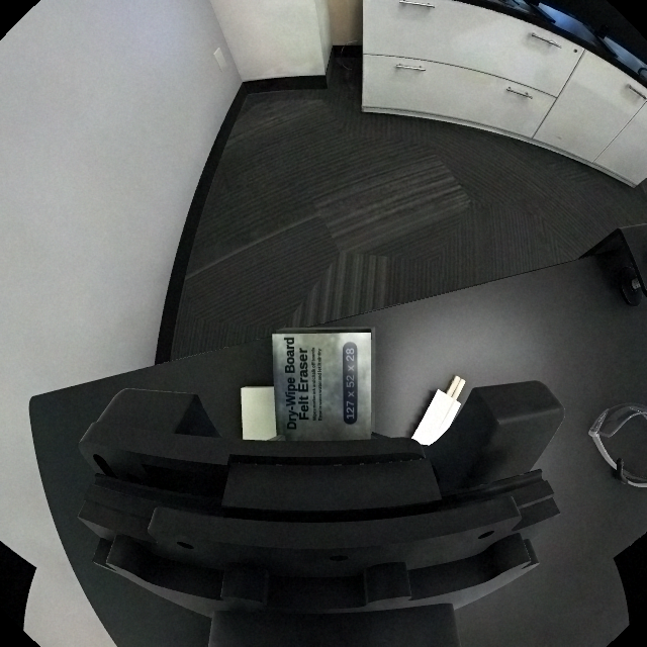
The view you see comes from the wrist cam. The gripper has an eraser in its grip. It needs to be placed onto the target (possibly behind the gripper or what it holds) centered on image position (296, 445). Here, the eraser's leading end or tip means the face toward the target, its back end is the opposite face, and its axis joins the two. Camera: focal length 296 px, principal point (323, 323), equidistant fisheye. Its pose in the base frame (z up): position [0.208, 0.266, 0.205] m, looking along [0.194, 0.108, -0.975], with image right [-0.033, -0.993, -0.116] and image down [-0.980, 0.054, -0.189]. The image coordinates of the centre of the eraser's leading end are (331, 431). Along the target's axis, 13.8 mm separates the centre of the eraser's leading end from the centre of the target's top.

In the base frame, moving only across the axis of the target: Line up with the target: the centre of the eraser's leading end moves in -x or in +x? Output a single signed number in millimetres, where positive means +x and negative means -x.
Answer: -12.0
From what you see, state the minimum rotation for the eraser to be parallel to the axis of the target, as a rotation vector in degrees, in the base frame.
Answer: [-4, 10, 0]
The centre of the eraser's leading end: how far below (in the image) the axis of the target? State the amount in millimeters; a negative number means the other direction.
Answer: -12.8
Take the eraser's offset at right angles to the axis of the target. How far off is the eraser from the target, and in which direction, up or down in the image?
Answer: 12.8 mm up
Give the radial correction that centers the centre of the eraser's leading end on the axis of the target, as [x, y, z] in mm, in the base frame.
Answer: [-12.0, 24.7, 0.0]
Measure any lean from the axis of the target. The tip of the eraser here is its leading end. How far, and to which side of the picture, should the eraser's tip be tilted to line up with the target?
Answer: 4° to the right
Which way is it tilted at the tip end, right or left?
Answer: left
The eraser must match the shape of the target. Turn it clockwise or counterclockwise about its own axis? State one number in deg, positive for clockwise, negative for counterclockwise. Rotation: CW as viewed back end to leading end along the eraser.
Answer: -2
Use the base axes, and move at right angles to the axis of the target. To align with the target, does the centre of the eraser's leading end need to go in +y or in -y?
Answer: +y
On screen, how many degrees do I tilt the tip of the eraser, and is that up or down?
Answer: 10°, down
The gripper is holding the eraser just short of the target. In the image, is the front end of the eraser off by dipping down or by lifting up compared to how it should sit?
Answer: up
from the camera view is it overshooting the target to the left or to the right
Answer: to the right
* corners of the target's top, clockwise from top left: (240, 387), (353, 385), (356, 499), (246, 494)
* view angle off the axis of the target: 17 degrees
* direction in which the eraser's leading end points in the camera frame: [0.04, 0.02, 1.00]
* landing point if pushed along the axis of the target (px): (332, 427)
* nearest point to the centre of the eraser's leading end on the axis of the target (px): (292, 449)
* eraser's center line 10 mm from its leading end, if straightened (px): (329, 434)
